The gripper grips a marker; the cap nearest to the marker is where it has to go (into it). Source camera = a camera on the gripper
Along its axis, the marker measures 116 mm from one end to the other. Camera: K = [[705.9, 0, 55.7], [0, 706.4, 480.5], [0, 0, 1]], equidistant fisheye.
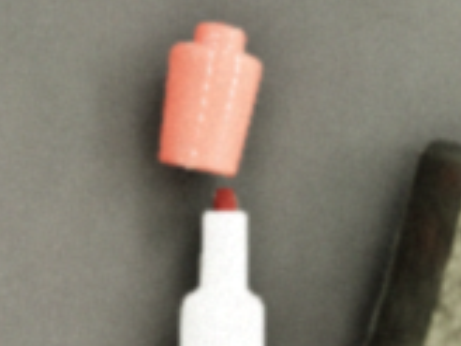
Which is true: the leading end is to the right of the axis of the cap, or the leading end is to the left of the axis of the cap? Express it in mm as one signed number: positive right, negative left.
+6.3
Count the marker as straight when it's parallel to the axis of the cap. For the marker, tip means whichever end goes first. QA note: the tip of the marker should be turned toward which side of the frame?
Right
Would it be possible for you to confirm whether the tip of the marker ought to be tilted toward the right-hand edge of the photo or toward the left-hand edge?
It ought to be tilted toward the right-hand edge.
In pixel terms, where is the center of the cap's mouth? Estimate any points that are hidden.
[196, 168]
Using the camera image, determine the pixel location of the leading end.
[224, 188]
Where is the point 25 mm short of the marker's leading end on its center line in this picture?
[223, 307]
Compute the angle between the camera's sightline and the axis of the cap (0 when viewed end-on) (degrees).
89.1°
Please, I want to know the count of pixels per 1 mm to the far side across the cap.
0.1
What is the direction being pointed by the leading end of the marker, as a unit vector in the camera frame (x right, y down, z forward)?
[-0.01, -0.95, -0.31]
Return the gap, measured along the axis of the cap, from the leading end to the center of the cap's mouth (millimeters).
2.7 mm
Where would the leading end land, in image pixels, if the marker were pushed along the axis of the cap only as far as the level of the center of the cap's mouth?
[227, 175]
